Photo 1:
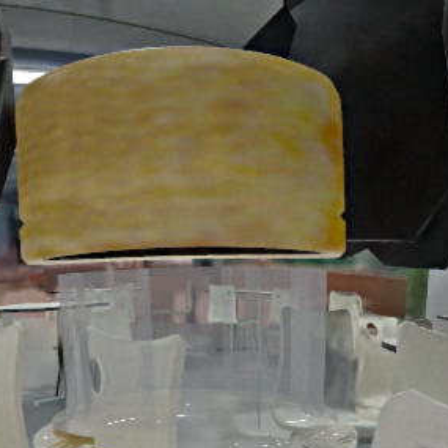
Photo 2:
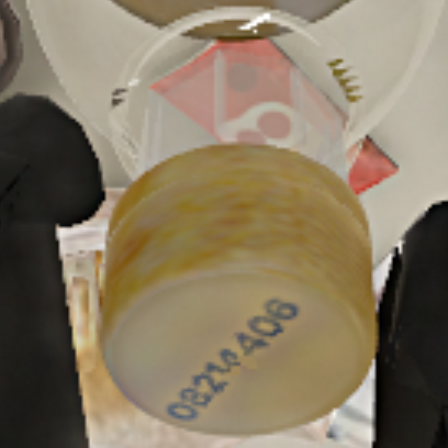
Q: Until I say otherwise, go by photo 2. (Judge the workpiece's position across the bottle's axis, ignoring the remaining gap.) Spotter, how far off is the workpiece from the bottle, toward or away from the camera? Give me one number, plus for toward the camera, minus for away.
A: -3.3 mm
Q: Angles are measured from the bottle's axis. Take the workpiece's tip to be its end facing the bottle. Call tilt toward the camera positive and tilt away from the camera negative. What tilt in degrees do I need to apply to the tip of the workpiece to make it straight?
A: -2°
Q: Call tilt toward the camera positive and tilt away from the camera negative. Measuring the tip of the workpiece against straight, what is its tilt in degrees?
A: +2°
